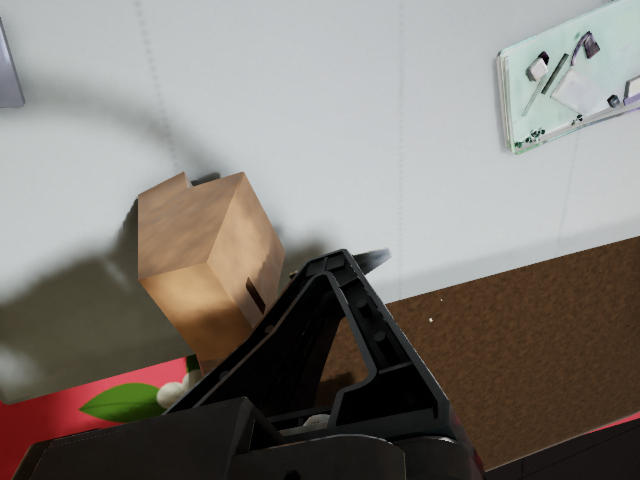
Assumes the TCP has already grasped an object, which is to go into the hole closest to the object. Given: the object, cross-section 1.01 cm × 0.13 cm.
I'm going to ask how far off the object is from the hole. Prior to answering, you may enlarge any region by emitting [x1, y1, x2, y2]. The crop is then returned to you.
[220, 180, 430, 390]
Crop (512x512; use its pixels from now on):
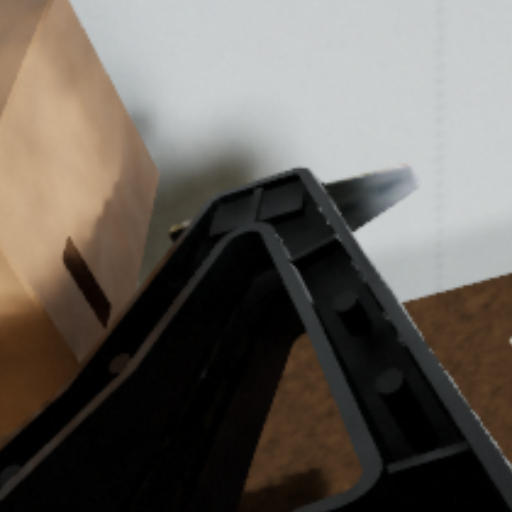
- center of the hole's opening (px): (87, 283)
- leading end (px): (184, 256)
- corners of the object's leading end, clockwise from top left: (167, 227), (201, 278), (201, 285), (166, 234)
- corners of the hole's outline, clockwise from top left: (68, 234), (111, 306), (105, 331), (61, 259)
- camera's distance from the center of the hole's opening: 16.0 cm
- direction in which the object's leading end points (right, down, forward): [-0.91, 0.32, 0.27]
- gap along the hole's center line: 13.4 mm
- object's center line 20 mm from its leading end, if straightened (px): (332, 222)
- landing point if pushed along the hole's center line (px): (91, 277)
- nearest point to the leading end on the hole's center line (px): (181, 262)

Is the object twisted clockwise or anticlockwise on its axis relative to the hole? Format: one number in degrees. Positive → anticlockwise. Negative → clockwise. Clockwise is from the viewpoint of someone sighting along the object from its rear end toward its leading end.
+2

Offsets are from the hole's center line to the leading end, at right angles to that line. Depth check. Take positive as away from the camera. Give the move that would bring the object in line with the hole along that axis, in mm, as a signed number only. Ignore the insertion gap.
-1.5

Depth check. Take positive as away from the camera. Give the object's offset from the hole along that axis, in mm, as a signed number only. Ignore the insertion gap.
+1.5

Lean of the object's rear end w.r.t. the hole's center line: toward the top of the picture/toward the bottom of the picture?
up

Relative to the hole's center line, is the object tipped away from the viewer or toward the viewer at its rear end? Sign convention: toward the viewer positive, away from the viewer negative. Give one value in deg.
0

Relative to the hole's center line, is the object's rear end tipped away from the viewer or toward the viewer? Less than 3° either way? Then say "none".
none
